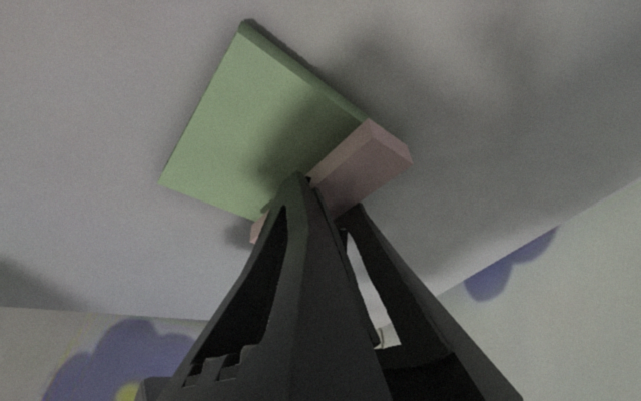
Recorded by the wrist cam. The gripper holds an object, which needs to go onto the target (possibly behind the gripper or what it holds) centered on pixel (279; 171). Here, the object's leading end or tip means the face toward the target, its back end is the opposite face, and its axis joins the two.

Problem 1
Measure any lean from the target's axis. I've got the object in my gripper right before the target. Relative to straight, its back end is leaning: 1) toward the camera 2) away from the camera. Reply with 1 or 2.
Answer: 2
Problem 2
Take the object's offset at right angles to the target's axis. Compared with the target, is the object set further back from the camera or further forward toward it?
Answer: Further back
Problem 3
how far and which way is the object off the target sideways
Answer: 15.6 mm right
